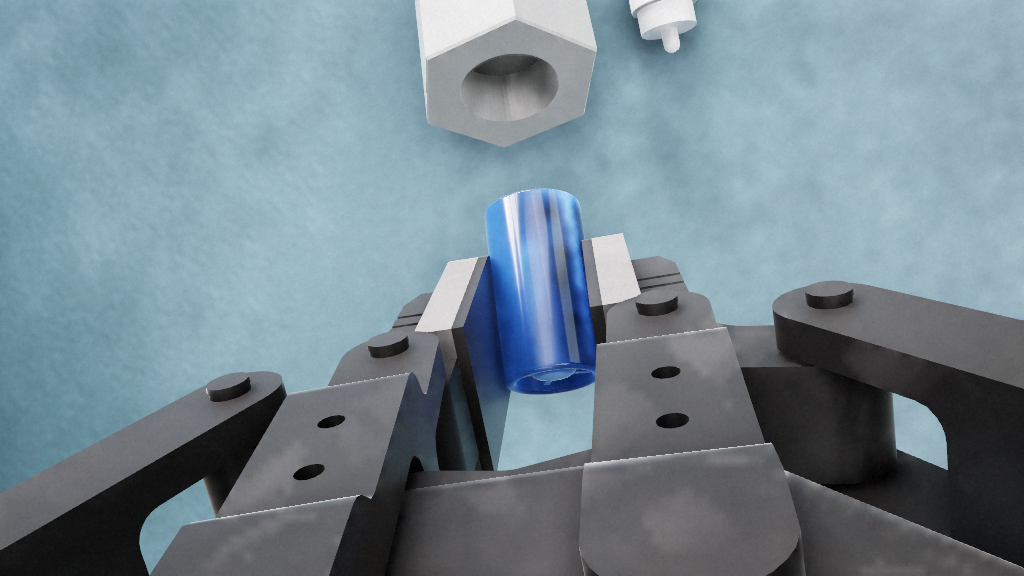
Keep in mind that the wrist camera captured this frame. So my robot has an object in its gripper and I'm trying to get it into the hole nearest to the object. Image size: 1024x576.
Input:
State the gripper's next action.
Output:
Tilt the object's back end 7° closer to the camera, pivoting on its leading end. Shift the object 5.0 mm farther from the camera. Then slide it straight in.
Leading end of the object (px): [532, 210]
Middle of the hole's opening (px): [509, 89]
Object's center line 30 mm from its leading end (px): [554, 380]
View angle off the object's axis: 64°
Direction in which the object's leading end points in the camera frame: [-0.11, -0.92, 0.37]
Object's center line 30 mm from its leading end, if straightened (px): [558, 372]
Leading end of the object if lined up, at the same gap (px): [531, 226]
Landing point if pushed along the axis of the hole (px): [509, 71]
